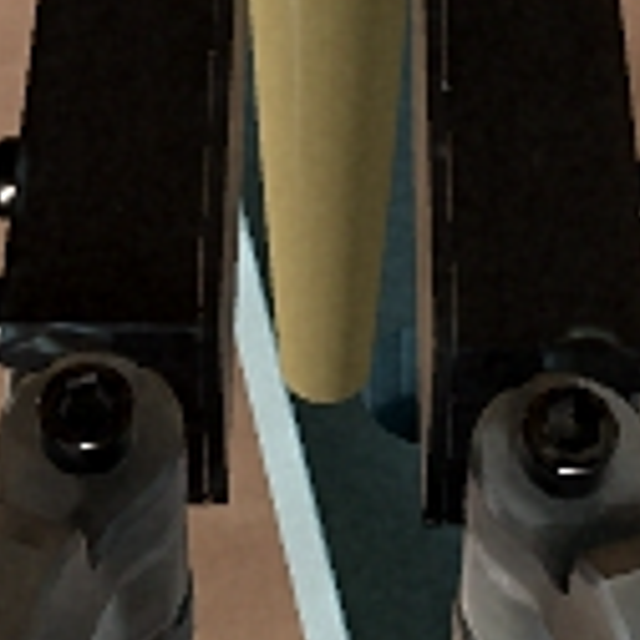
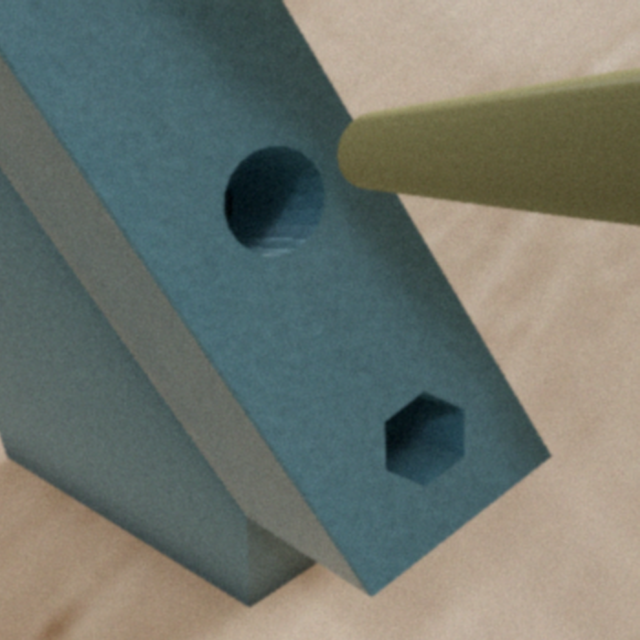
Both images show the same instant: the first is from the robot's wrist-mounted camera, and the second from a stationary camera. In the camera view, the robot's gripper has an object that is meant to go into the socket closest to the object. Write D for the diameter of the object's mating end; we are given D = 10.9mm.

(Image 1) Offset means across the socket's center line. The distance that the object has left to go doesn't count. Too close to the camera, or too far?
Too close.

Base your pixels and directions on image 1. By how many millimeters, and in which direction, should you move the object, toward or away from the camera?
1.9 mm away from the camera

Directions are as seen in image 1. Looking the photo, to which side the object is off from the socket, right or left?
Left

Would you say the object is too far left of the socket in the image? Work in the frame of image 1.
Yes

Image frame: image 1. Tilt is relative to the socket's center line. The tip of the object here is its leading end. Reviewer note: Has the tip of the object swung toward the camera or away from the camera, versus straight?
The tip has swung 4° toward the camera.

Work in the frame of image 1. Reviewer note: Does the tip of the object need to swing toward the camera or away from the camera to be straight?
The tip needs to swing 4° away from the camera.
